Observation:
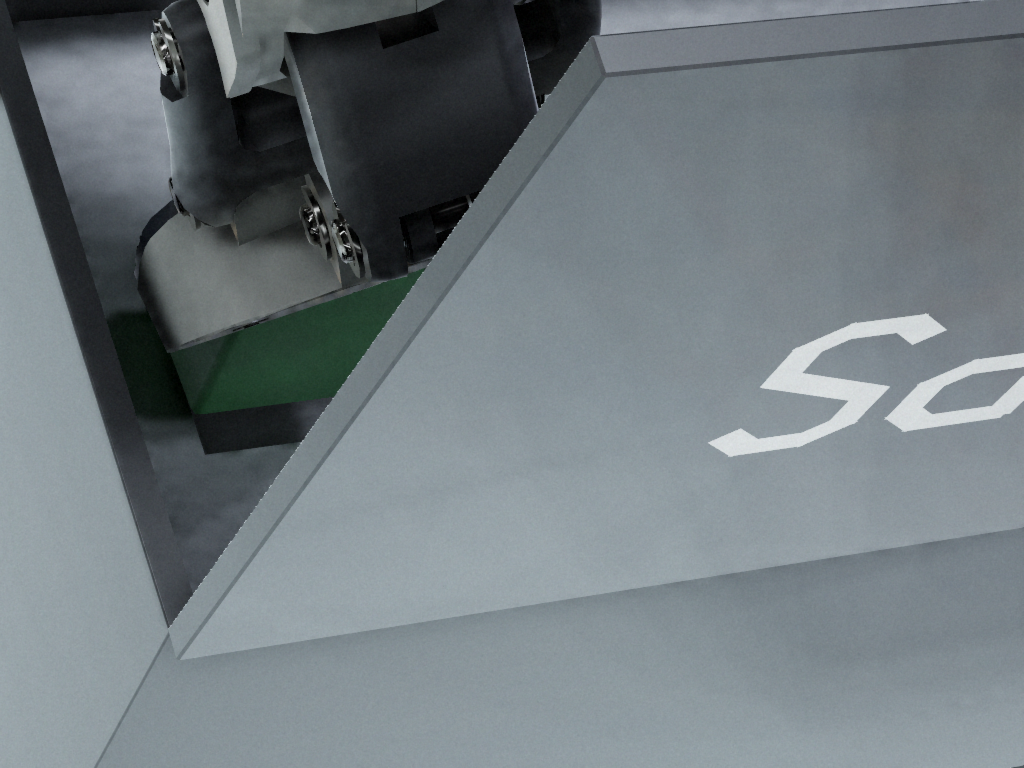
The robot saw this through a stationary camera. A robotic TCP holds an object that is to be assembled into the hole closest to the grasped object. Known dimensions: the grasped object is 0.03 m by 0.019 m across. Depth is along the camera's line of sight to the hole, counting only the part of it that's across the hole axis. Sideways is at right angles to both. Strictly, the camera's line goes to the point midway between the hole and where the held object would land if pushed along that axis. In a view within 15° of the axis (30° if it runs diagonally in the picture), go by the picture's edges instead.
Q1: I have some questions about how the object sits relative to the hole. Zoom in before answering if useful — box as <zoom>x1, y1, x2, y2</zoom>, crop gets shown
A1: <zoom>0, 0, 590, 590</zoom>
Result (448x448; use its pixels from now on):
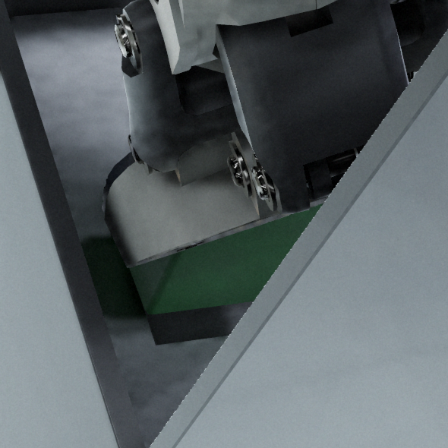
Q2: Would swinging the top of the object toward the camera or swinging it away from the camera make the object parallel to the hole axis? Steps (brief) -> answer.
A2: Lower end at [206, 264]
10 mm back along its center line: [222, 232]
If it were straight, that would be at [221, 235]
The difference has a component of 2.7 px away from the camera
At about 4.63 px/mm, that's 2.7 / 4.63 = 0.6 mm
Its top leans asin(0.6 / 10) = 3° that way, so its lower end points toward the camera
=> toward
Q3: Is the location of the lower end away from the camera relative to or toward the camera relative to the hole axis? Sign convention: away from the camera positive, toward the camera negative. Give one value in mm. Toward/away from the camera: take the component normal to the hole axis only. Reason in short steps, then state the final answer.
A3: Lower end at [206, 264], hole at [222, 282]
Gap along the axis ≈ 1.0 mm
Pushed straight in, it lands at [204, 267]
Its miss has a component of 5.3 px away from the camera
Scale that way ≈ 4.6 px/mm
Offset = 5.3 / 4.6 = 1.2 mm
=> 1.2
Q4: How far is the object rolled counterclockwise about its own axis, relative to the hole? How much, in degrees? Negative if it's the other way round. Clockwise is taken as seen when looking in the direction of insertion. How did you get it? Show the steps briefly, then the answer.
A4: Across its lower end, its midline runs from [128, 274] to [282, 254]
Matched to the hole, that would run from [127, 273] to [282, 256]
So it's rolled about 1° counterclockwise
=> 1
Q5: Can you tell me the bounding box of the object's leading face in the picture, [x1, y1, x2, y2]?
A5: [111, 211, 299, 319]
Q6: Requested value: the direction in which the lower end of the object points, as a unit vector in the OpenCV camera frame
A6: [-0.32, 0.55, 0.77]
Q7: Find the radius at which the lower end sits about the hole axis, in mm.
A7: 4.3 mm
